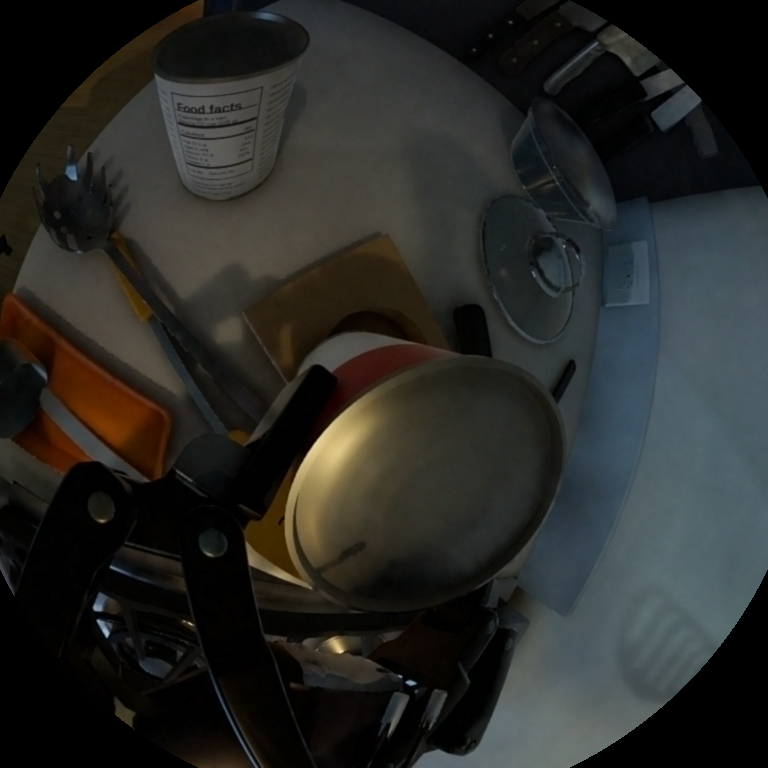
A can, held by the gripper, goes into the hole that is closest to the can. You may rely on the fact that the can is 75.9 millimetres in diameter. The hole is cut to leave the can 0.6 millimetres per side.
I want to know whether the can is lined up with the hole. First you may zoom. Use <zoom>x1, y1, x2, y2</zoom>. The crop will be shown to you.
<zoom>250, 210, 650, 610</zoom>
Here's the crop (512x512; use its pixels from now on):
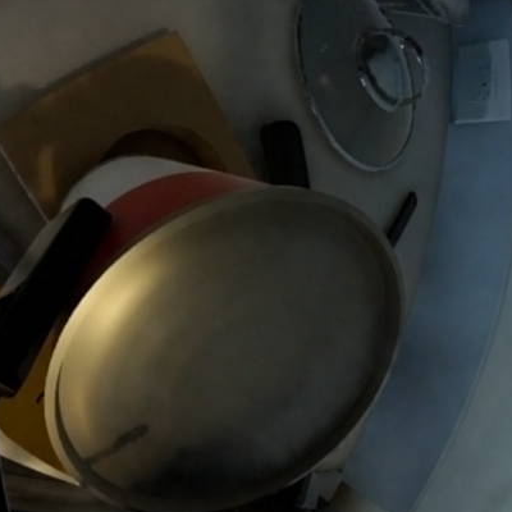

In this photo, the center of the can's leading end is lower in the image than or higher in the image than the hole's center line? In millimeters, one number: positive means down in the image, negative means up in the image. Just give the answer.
19.9

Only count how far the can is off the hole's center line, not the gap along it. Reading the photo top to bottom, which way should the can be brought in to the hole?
Toward the top

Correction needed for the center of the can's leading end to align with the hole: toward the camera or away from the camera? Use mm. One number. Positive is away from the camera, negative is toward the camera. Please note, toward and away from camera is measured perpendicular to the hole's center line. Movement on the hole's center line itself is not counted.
14.6

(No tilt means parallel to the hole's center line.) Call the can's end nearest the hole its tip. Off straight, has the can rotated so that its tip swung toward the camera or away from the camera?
Away from the camera

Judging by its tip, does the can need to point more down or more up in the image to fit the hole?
down

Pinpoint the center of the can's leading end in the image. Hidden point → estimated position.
x=139, y=239

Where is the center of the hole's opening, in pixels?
x=166, y=201

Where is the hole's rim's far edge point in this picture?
x=230, y=216

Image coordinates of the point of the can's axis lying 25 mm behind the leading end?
x=152, y=256

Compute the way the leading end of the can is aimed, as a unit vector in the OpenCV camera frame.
[-0.27, -0.22, 0.94]

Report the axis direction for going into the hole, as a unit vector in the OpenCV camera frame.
[-0.42, -0.08, 0.90]

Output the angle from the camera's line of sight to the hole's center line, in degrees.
24

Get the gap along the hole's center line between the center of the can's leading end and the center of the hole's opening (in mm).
11.6

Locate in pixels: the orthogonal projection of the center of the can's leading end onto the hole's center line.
x=176, y=202

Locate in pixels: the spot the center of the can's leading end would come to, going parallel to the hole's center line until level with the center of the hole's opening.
x=131, y=236
